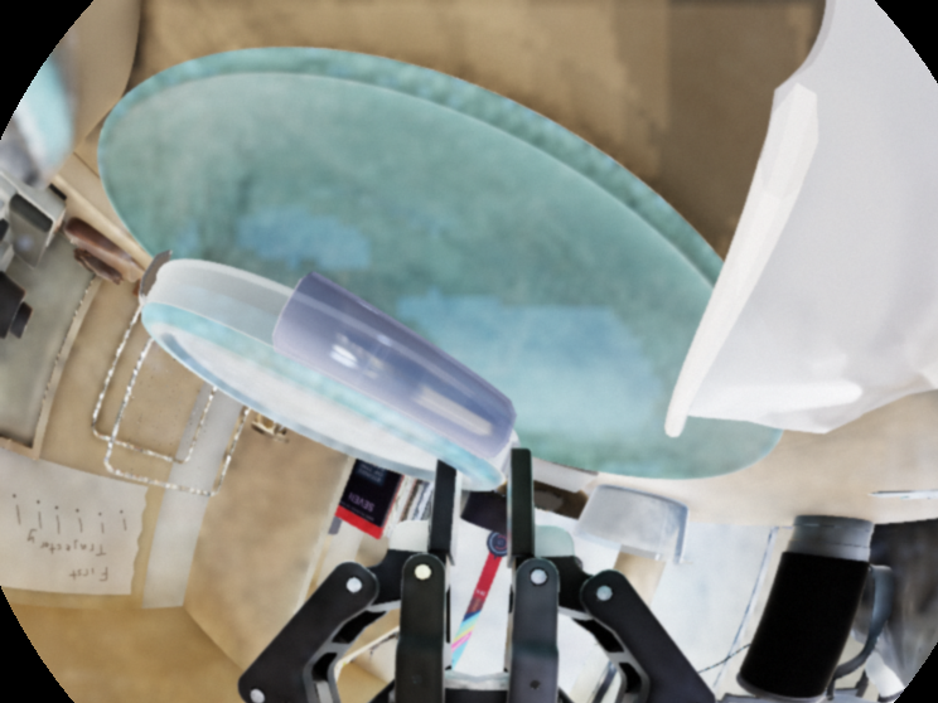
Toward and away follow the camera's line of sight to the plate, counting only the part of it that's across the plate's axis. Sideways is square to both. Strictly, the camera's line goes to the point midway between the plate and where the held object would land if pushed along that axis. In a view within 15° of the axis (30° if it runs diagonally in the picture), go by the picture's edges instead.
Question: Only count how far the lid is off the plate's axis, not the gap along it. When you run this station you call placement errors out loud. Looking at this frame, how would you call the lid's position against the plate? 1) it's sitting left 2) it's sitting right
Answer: 1
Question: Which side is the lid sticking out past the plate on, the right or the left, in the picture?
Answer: left
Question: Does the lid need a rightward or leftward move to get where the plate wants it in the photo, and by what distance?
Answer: Rightward, 28.6 mm
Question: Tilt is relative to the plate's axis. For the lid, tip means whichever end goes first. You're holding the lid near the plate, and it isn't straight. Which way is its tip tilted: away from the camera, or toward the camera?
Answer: away
